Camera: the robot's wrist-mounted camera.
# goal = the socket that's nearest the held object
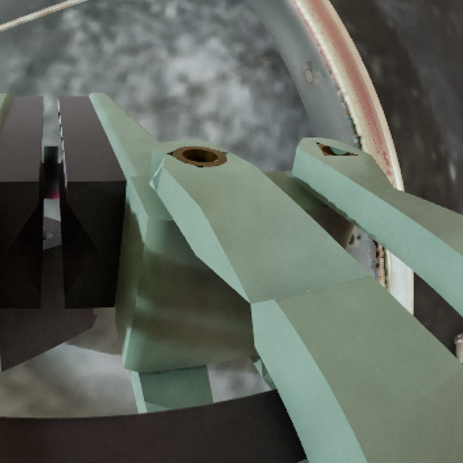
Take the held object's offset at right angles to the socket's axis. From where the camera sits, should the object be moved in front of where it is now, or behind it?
in front

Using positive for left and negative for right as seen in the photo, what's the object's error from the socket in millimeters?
-3.3 mm

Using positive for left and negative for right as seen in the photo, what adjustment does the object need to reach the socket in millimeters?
+3.3 mm

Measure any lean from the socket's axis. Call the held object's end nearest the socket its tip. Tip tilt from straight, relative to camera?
7° toward the camera.

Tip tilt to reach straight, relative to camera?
7° away from the camera.
